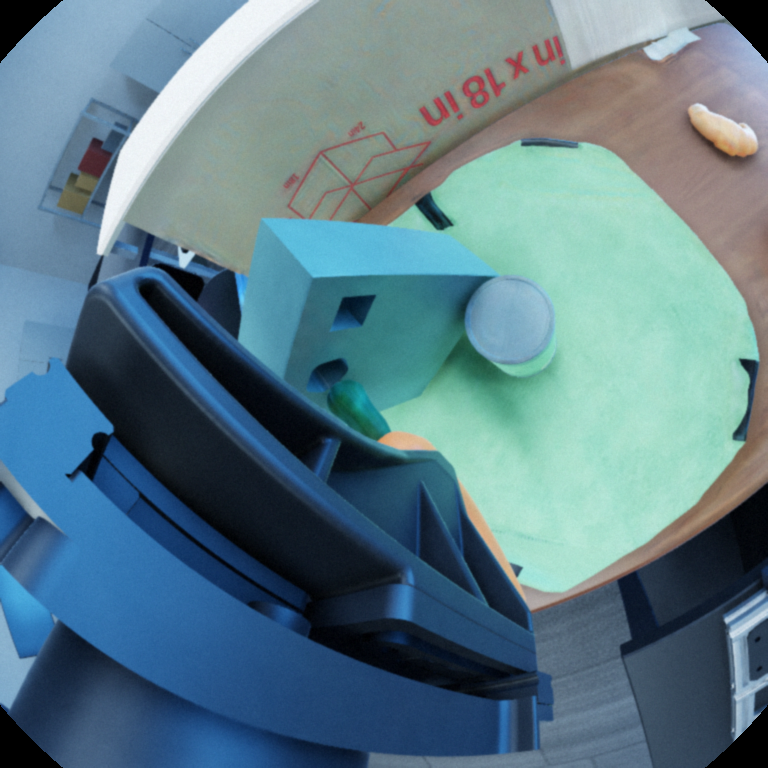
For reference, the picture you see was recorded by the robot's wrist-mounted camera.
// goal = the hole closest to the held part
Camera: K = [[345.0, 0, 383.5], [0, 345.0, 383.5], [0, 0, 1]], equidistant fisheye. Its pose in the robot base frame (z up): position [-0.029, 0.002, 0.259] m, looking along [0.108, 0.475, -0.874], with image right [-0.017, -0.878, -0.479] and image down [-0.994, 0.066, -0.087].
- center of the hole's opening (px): (327, 375)
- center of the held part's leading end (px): (336, 386)
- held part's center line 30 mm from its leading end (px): (380, 440)
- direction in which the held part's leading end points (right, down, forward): [-0.63, -0.72, 0.29]
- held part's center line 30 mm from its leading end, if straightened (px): (376, 441)
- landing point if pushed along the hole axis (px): (332, 381)

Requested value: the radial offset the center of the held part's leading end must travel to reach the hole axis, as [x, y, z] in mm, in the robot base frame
[1.6, -1.9, 6.2]

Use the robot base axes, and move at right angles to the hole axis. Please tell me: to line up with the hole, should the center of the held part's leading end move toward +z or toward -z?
+z

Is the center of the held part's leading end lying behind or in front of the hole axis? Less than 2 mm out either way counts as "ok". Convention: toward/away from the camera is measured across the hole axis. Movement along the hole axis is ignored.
behind

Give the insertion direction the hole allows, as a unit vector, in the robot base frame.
[0.76, 0.65, 0.00]

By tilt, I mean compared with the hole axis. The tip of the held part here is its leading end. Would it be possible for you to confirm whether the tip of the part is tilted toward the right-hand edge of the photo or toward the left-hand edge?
It is tilted toward the left-hand edge.

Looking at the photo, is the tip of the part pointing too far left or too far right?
It's pointing too far left.

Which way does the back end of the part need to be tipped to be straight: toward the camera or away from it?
The back end needs to be tipped toward the camera.

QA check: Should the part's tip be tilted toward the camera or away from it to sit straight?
The tip should be tilted 6° away from the camera.

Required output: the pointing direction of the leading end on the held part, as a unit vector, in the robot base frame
[0.76, 0.64, 0.11]
